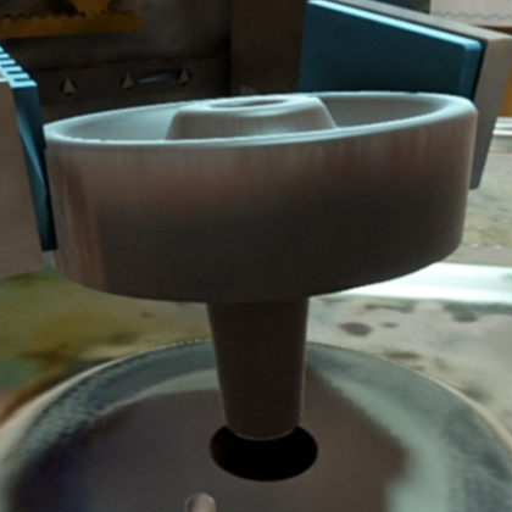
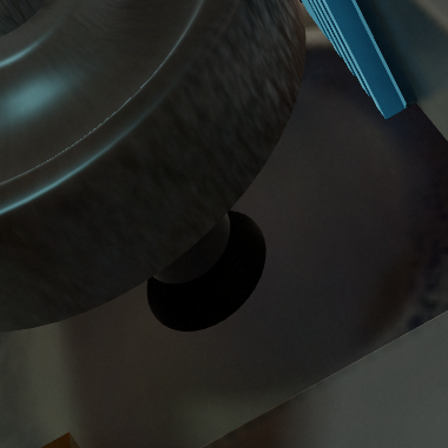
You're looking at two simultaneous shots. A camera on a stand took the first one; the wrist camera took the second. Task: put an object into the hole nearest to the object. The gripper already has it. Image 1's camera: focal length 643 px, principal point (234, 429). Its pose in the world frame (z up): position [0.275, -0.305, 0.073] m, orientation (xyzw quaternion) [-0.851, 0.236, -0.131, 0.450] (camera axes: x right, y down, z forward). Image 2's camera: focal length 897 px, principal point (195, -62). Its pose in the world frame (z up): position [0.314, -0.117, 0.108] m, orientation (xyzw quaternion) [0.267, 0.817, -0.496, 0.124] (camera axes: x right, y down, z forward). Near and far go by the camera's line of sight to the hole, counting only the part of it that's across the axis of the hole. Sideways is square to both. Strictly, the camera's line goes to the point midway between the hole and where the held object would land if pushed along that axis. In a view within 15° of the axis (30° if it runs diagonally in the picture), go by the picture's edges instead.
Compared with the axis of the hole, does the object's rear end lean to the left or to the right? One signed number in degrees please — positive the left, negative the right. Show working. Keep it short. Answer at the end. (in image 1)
Leading end at (263, 421)
50 mm back along its center line: (249, 130)
If it were straight, that would be at (275, 132)
The difference has a component of 26.1 px to the left
At about 6.82 px/mm, that's 26.1 / 6.82 = 3.8 mm
Its rear end leans asin(3.8 / 50) = 4° that way, so its leading end points to the right
Answer: 4

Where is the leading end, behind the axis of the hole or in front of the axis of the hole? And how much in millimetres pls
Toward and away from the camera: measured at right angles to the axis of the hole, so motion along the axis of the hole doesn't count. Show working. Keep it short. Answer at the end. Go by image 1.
Image 1: leading end at (263, 421), hole at (263, 447)
Image 2: leading end at (188, 242), hole at (205, 267)
Let g be the gap along the axis, d the offset away from image 1's camera, and s the offset to the right in image 1
s ≈ -0.3 mm
In image 1 it looks 4.9 mm out along the axis: 0.81 g + 0.58 d = 4.9
In image 2 it looks 4.5 mm out along the axis: 0.7 g - 0.5 d + 0.5 s = 4.5
Solving: g = 6.3 mm, d = -0.4 mm
Answer: 0.4 mm in front

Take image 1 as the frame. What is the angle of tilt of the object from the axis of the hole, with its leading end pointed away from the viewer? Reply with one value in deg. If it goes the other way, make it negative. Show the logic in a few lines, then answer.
Leading end at (263, 421)
50 mm back along its center line: (249, 130)
If it were straight, that would be at (275, 132)
The difference has a component of 3.1 px away from the viewer
At about 1.22 px/mm, that's 3.1 / 1.22 = 2.5 mm
Its rear end leans asin(2.5 / 50) = 3° that way, so its leading end points toward the viewer
Answer: -3
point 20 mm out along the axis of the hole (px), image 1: (267, 355)
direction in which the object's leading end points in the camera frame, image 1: [0.06, 0.86, 0.51]
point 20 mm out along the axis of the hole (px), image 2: (142, 191)
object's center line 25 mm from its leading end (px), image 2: (114, 145)
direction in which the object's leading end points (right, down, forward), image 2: [0.41, 0.73, 0.55]
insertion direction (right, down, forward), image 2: [0.47, 0.74, 0.48]
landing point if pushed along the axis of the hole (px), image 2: (207, 265)
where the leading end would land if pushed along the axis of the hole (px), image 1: (261, 448)

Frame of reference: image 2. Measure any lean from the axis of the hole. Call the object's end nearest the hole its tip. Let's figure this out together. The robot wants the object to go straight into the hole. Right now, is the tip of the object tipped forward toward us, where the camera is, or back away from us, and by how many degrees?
Back away from us, 5 degrees.

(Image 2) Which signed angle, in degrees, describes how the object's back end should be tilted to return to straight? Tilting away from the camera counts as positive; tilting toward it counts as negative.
+5°
